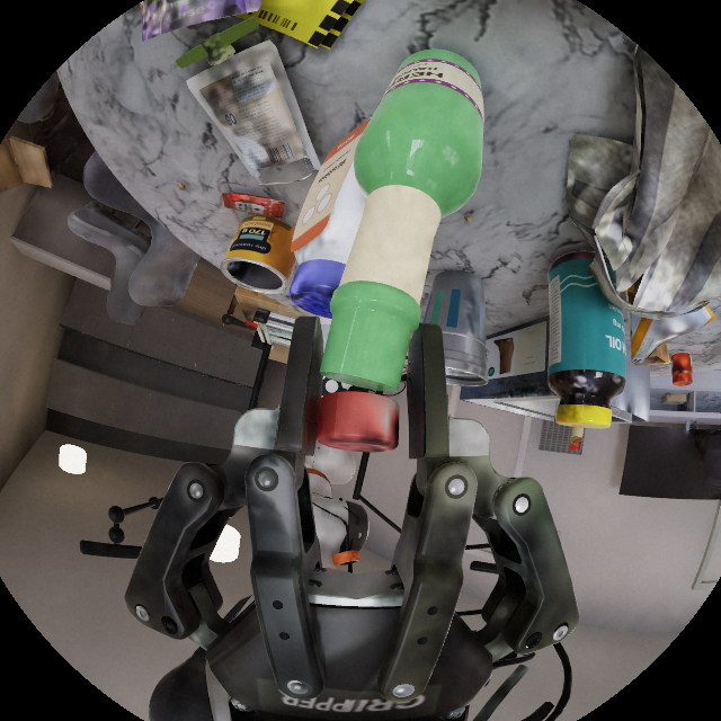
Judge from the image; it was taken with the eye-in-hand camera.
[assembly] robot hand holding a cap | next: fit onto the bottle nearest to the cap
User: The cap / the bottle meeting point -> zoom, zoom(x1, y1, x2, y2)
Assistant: zoom(300, 310, 460, 470)
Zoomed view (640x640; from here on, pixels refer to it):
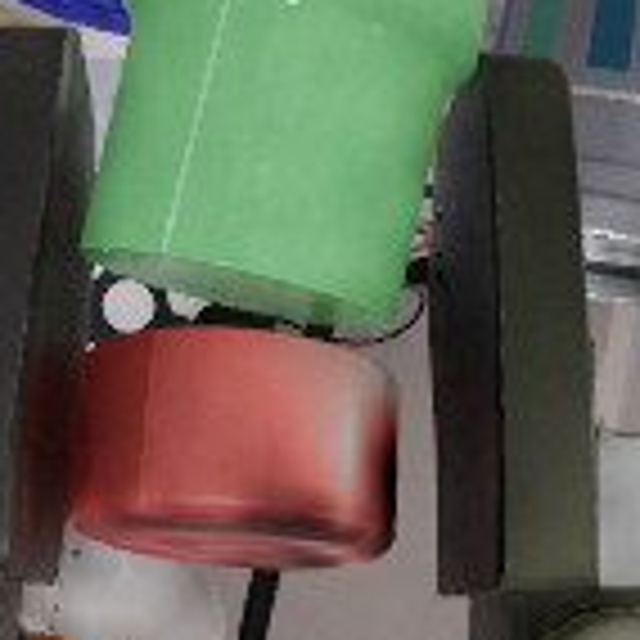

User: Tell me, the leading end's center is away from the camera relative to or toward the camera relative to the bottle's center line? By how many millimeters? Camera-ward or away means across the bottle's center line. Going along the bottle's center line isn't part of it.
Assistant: Can't tell exactly from this view: somewhere between 12.0 mm away and 24.0 mm away. A closer look or another angle would help.

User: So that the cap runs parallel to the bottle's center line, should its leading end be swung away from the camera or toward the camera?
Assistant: toward

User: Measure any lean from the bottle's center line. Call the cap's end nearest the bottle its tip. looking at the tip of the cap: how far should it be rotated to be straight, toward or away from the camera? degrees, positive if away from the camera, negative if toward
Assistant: -15°

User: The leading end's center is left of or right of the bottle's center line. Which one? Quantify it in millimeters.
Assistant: right, 1.7 mm

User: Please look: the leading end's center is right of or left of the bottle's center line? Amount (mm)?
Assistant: right, 1.7 mm

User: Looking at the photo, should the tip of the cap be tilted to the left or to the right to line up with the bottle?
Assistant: To the right.

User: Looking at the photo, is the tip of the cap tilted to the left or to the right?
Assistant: To the left.

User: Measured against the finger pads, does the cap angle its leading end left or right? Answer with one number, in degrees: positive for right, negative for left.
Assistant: 2
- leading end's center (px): (240, 380)
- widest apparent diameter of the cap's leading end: 317 px
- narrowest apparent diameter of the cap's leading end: 96 px
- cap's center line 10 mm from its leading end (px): (229, 507)
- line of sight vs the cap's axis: 73 degrees
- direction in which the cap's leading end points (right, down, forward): [0.08, -0.89, 0.44]
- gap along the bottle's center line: 5.0 mm
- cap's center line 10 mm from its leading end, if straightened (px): (212, 507)
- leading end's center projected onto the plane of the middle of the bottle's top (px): (254, 317)
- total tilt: 17 degrees
